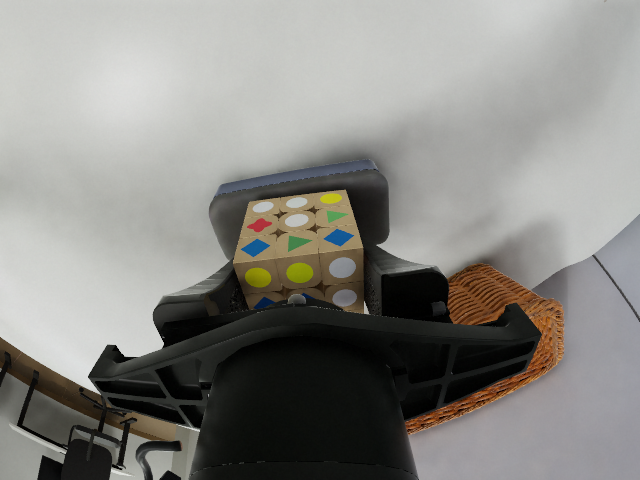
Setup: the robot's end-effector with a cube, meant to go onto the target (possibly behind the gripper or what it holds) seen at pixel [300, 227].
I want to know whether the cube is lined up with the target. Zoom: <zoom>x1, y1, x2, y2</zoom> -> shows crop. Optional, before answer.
<zoom>120, 30, 500, 410</zoom>
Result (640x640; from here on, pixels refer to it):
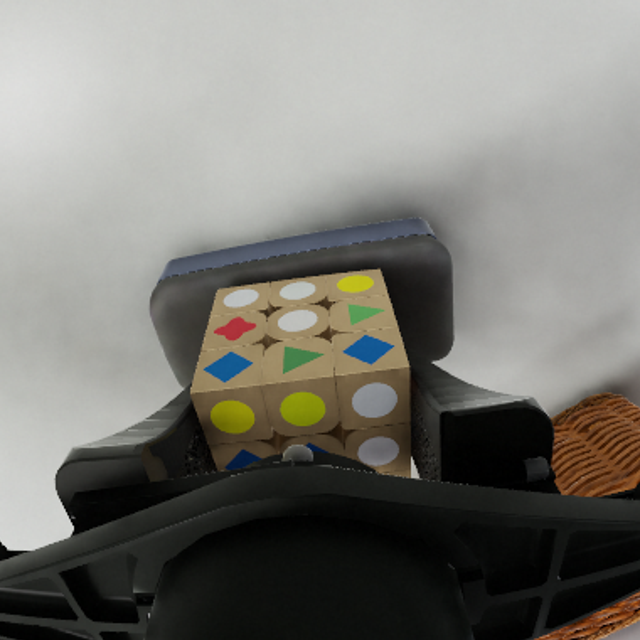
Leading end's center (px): (308,346)
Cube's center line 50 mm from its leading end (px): (310,444)
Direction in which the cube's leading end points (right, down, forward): [-0.05, -0.57, 0.82]
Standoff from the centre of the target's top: 5.6 mm
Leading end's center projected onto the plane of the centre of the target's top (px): (308,336)

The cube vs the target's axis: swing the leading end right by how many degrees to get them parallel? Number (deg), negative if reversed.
-1

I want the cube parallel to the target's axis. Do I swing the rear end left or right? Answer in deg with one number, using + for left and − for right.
-1

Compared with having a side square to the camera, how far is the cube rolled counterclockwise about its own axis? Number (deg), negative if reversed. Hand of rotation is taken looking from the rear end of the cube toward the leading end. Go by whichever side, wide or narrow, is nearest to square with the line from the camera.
7

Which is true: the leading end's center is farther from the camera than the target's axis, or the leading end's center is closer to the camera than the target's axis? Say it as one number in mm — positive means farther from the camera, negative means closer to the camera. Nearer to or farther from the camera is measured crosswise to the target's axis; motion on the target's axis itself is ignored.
2.1

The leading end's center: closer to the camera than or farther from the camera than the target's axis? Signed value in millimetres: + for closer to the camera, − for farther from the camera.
-2.1

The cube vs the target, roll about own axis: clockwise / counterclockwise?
Clockwise

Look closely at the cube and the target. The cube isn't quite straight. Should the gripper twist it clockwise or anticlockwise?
anticlockwise

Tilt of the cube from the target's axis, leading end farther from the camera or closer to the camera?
Farther
